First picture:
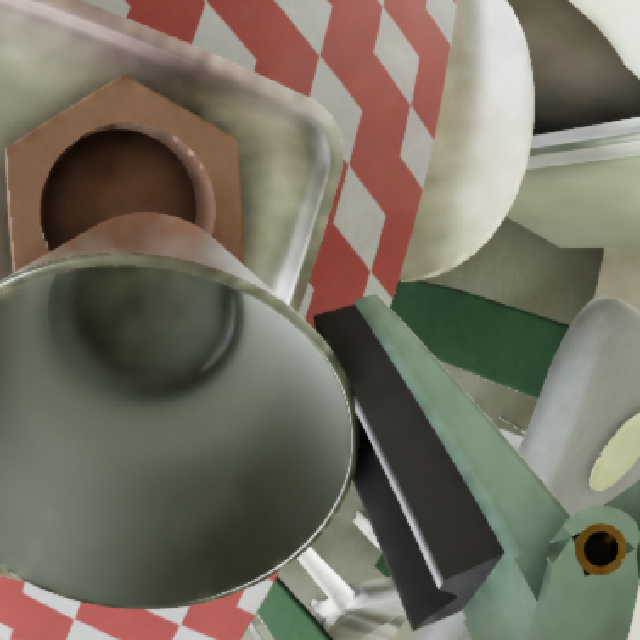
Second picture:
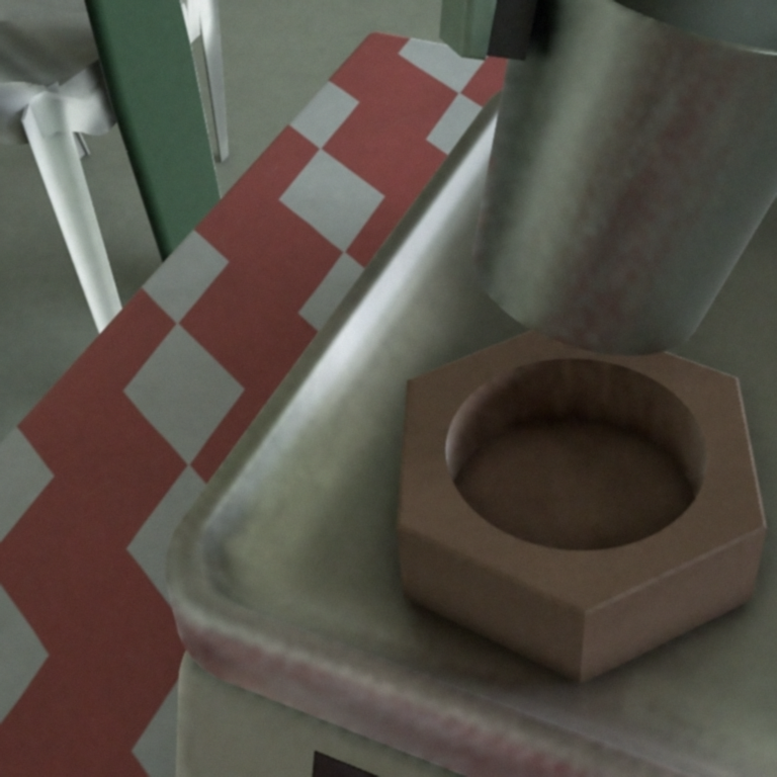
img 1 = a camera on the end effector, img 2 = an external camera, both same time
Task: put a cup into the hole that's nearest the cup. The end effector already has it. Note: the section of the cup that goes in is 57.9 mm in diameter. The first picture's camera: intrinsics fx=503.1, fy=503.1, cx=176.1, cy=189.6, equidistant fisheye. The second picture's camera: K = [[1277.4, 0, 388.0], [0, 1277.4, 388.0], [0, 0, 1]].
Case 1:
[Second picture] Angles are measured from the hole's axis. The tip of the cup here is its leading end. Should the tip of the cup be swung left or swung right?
It should be swung right.

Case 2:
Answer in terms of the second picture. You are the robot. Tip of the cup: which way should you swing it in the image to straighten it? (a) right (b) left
a

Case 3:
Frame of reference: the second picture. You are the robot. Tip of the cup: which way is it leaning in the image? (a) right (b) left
b

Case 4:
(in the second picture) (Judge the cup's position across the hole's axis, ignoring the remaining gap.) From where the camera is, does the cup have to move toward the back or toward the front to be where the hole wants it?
front

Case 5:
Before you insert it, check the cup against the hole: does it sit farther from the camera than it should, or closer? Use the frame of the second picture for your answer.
Farther

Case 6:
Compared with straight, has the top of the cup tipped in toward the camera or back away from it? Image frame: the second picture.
It has tipped 7 degrees back away from the camera.

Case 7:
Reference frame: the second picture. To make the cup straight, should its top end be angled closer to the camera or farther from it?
It should be angled closer to the camera.
